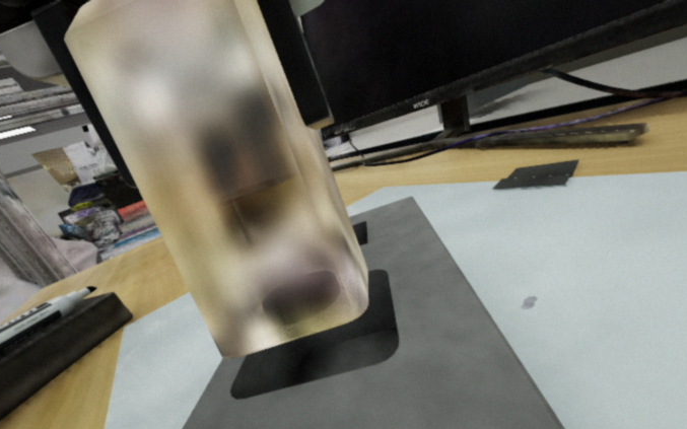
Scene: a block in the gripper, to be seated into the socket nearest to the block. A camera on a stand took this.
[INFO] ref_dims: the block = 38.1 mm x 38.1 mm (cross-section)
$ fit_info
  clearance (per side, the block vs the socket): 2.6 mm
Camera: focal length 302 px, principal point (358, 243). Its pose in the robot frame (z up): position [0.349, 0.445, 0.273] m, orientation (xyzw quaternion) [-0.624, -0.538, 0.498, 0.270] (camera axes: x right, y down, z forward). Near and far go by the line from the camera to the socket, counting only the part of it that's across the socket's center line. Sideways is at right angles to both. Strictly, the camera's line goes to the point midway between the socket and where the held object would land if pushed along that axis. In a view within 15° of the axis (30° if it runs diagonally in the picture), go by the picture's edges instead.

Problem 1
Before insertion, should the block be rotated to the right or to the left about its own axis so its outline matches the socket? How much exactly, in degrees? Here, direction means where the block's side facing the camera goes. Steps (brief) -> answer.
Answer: Across its lower end, its midline runs from (246, 326) to (369, 287)
Matched to the socket, that would run from (248, 325) to (369, 288)
So it's rolled about 3° to the right
=> left, 3°
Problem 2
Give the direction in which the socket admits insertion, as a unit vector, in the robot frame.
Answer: [0.00, 0.00, -1.00]
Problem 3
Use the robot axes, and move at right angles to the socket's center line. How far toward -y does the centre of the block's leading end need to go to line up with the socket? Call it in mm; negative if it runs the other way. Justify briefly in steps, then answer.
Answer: Move to the right ≈ 1.7 mm, along [-0.45, 0.90, 0.00]
Move away from the viewer ≈ -2.4 mm, along [-0.90, -0.45, 0.00]
y: 1.7 × 0.9 + -2.4 × -0.45 = 2.6 mm
=> -2.6
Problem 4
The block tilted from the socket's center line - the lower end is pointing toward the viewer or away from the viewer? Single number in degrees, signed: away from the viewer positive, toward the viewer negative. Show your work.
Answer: If it were straight, the block would be seen about 62° from end-on
It's seen about 71° from end-on
Its rear end leans 71 - 62 = 9° away from the viewer, so its lower end points toward the viewer
=> -9
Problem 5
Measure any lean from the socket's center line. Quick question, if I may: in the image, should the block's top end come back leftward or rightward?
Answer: It should come back 3° leftward.
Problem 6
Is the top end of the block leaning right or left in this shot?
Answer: Right.
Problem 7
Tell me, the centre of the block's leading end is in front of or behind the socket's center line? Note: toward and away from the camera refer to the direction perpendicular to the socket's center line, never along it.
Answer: behind
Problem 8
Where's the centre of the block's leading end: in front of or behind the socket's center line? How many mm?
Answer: behind, 2.4 mm
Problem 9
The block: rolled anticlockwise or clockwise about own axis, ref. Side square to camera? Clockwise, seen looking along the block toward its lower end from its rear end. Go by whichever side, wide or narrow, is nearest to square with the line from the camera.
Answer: clockwise
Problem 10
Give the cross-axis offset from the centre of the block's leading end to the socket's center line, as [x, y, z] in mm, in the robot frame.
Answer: [1.4, 2.6, 0.0]
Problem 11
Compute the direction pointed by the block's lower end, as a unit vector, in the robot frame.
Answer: [0.17, 0.02, -0.99]
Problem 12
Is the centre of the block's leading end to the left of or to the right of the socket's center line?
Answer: left
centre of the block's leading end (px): (306, 307)
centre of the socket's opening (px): (320, 321)
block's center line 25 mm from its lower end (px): (273, 226)
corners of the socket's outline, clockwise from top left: (272, 300), (386, 265), (402, 357), (222, 404)
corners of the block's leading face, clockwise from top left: (267, 300), (368, 267), (370, 317), (215, 366)
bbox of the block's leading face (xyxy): [215, 267, 370, 366]
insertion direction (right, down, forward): [0.33, 0.87, 0.36]
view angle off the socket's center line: 59°
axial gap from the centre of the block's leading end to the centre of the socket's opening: 4.8 mm
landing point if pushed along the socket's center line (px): (313, 320)
